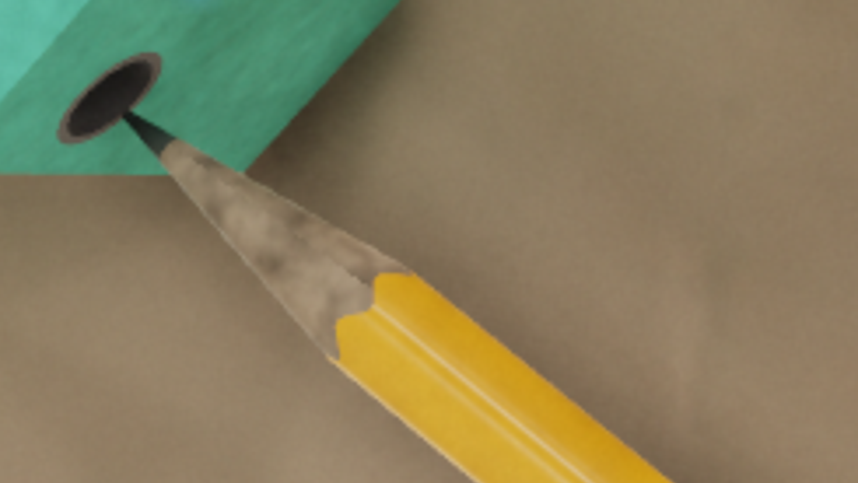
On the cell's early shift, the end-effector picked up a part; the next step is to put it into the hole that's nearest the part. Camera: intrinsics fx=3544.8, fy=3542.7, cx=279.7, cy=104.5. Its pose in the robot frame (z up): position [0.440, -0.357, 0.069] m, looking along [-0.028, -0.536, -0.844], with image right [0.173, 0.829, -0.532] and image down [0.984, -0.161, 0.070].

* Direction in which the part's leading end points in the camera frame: [-0.73, -0.59, 0.35]
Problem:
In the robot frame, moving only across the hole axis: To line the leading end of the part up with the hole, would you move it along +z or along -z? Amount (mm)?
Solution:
1.7 mm +z
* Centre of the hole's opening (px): (110, 98)
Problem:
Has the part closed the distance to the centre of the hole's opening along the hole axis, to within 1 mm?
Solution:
Yes
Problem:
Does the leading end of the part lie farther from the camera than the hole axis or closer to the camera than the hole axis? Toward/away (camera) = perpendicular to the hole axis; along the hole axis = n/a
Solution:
Farther
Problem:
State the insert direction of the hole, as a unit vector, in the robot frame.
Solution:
[-0.82, -0.58, 0.00]
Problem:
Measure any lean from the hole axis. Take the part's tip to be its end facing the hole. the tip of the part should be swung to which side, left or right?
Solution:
right
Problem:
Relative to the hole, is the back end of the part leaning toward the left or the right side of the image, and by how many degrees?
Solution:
Toward the right side, 9 degrees
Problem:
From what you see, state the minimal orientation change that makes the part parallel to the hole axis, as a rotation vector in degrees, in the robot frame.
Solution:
[2, -3, -9]
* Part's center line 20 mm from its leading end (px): (372, 317)
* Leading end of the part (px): (124, 112)
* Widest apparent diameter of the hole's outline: 107 px
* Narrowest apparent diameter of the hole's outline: 39 px
